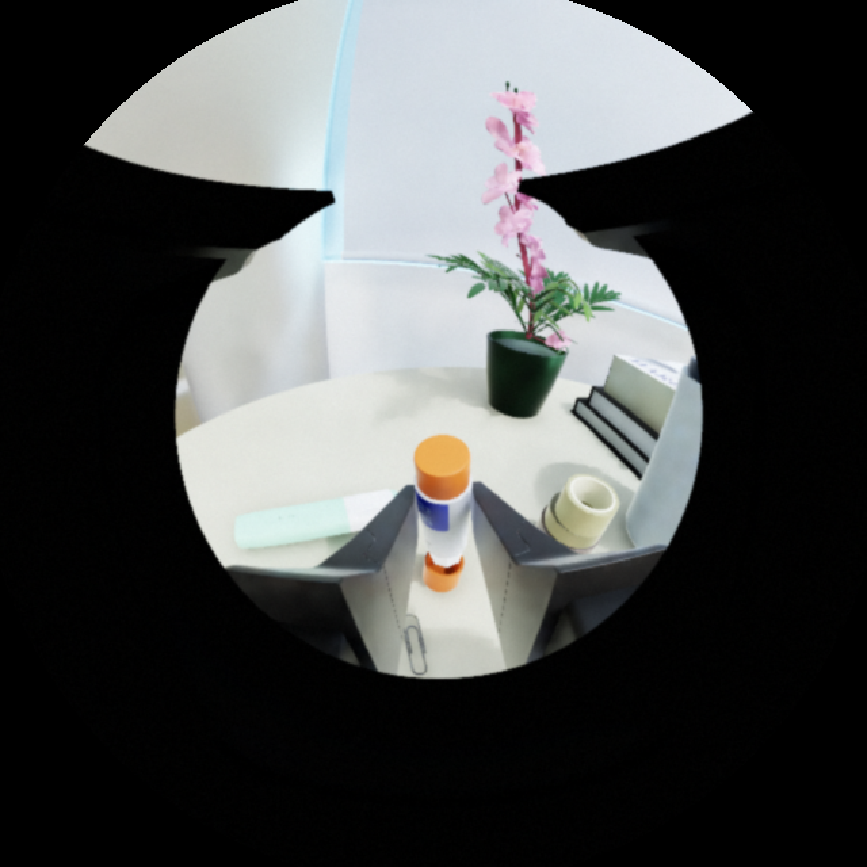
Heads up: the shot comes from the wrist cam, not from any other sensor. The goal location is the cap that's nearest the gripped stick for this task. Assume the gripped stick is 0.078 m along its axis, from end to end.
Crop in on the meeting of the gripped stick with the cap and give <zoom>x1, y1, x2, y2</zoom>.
<zoom>380, 430, 530, 580</zoom>
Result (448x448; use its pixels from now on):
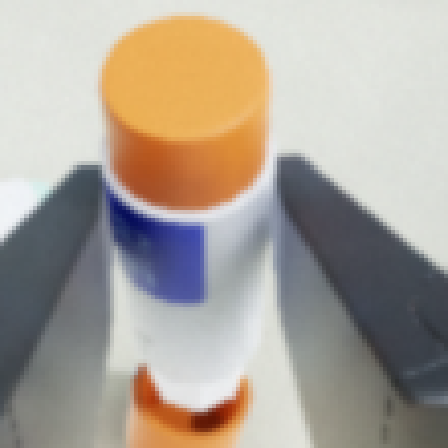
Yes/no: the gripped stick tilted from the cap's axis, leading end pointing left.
no
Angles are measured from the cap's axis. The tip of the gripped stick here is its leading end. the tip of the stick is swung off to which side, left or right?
right
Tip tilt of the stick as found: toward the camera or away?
As found, the tip is tilted 12.7° away from the camera.
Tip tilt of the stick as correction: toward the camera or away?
As correction, the tip should be tilted 12.7° toward the camera.
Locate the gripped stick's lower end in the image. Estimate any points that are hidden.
(197, 367)
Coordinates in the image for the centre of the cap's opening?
(192, 390)
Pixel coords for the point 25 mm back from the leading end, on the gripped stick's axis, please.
(194, 303)
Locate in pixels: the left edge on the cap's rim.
(141, 380)
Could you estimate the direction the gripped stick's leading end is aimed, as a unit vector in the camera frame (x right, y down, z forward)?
[0.05, 0.71, 0.71]
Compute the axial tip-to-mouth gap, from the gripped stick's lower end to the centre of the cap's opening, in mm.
8
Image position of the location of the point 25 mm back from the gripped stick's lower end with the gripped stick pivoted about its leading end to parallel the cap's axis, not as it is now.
(216, 276)
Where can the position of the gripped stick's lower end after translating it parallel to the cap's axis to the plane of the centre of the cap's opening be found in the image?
(191, 391)
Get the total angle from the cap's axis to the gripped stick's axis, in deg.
13.8
